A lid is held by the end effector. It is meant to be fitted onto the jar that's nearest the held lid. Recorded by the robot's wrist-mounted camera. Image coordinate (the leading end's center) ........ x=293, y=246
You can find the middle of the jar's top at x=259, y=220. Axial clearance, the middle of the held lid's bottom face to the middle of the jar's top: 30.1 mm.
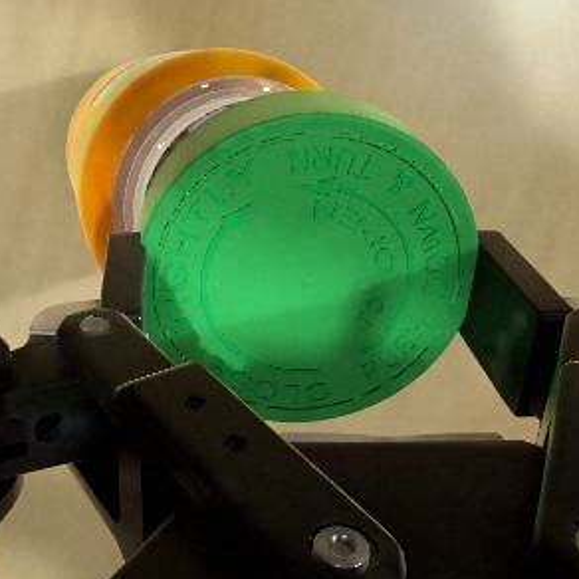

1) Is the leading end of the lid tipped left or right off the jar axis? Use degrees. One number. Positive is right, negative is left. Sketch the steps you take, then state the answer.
Leading end at x=293, y=246
10 mm back along its center line: x=300, y=265
If it were straight, that would be at x=307, y=257
The difference has a component of 5.8 px left
At about 4.56 px/mm, that's 5.8 / 4.56 = 1.3 mm
Its back end leans asin(1.3 / 10) = 7° that way, so its leading end points right
So: 7

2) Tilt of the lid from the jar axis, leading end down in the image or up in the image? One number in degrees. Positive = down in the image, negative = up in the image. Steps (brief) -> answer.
Leading end at x=293, y=246
10 mm back along its center line: x=300, y=265
If it were straight, that would be at x=307, y=257
The difference has a component of 8.3 px down in the image
At about 4.59 px/mm, that's 8.3 / 4.59 = 1.8 mm
Its back end leans asin(1.8 / 10) = 10° that way, so its leading end points up in the image
So: -10
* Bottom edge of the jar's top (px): x=255, y=333
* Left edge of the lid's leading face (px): x=136, y=244
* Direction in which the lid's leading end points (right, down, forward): [-0.02, -0.42, 0.91]
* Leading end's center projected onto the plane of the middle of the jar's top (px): x=258, y=221
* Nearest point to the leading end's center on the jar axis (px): x=293, y=246
